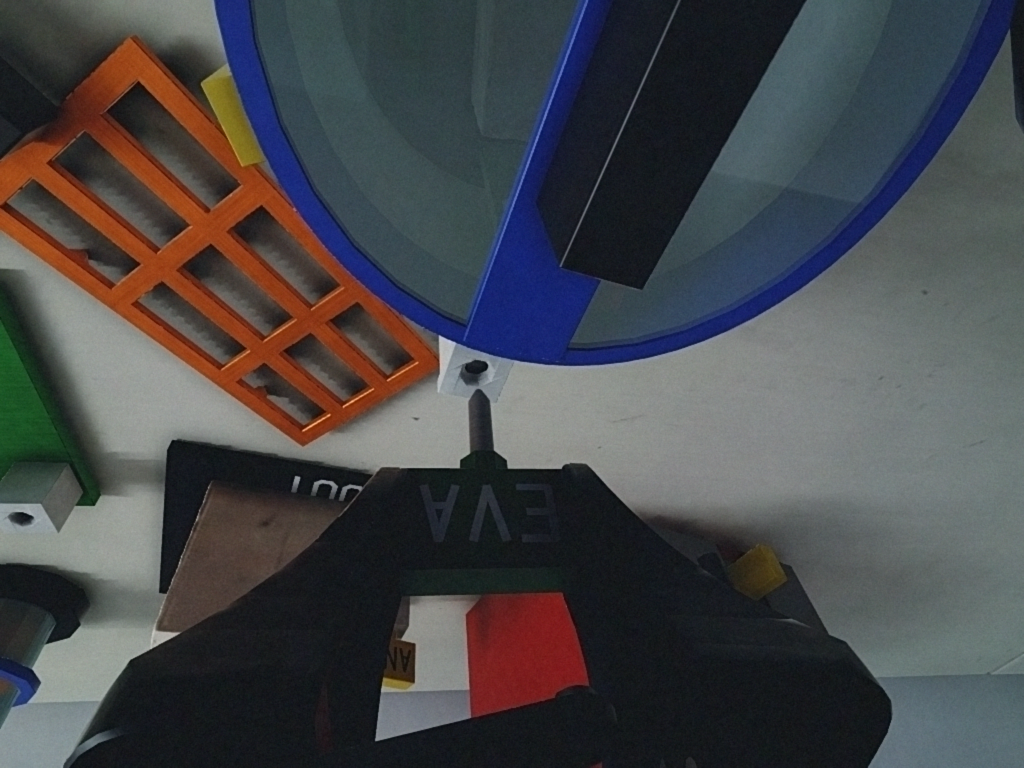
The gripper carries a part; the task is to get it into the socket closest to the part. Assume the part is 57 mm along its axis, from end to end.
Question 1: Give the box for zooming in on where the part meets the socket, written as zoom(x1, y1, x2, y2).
zoom(400, 340, 570, 510)
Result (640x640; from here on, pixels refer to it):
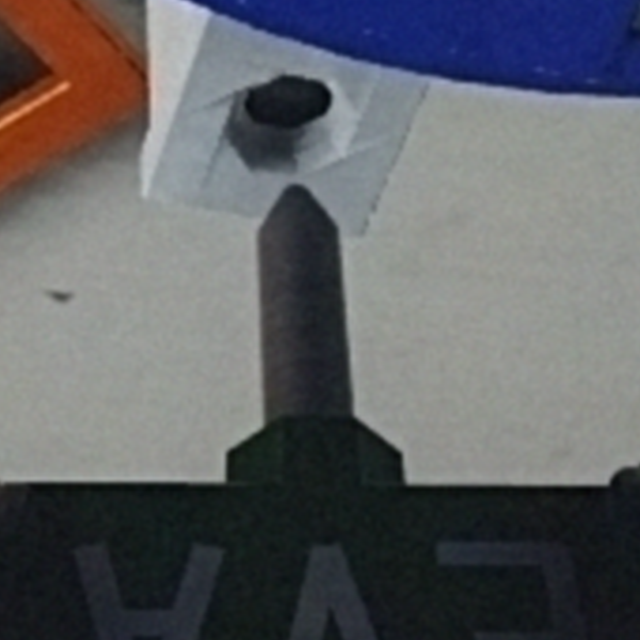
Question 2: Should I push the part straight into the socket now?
Yes. It's lined up and straight, so slide it straight in.
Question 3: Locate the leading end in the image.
(295, 193)
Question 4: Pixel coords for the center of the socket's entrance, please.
(292, 124)
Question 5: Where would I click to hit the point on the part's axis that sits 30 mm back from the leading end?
(314, 509)
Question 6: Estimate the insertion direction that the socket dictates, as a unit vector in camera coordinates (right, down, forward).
[-0.11, -0.64, 0.76]
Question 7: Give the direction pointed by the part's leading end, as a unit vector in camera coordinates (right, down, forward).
[-0.08, -0.64, 0.76]
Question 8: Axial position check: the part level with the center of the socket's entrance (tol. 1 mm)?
No
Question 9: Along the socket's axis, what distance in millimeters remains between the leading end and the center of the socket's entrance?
7.4 mm
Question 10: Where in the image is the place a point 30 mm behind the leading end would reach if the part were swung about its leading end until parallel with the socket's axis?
(328, 510)
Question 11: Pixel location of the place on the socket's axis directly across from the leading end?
(299, 188)
